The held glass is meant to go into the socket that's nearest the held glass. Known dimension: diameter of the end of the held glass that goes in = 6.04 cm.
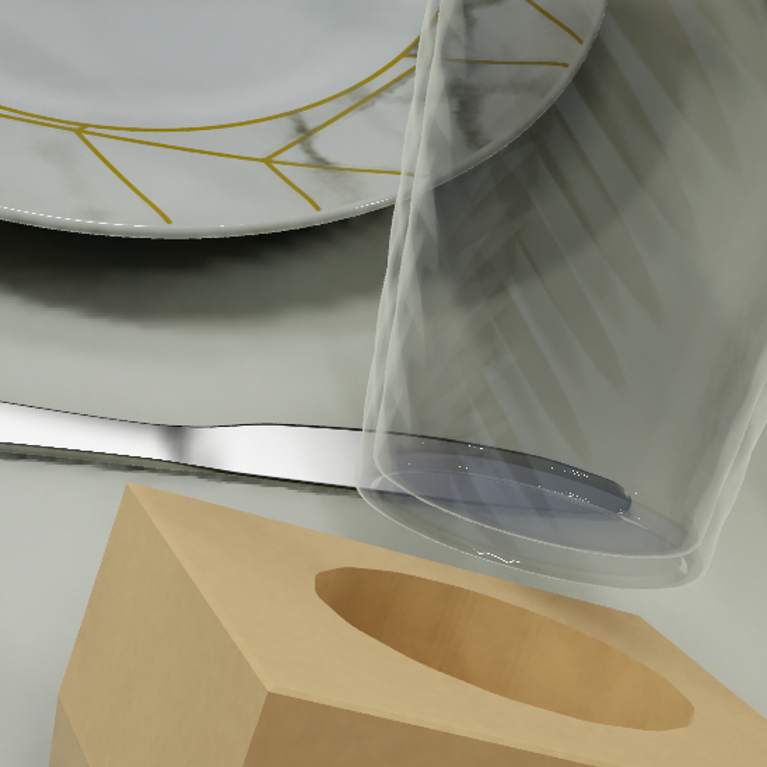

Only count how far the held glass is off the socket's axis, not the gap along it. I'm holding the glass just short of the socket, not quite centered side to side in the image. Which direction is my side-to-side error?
Leftward.
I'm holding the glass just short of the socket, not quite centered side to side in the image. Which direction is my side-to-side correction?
Rightward.
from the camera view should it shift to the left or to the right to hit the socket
to the right
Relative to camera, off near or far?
Far
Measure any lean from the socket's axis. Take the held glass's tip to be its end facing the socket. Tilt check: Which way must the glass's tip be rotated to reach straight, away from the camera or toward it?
The tip must be rotated 4° toward the camera.
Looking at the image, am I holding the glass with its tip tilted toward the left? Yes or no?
No
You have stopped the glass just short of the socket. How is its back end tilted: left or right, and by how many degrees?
Left, 5°
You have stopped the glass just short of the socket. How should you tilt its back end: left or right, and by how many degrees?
Right, 5°
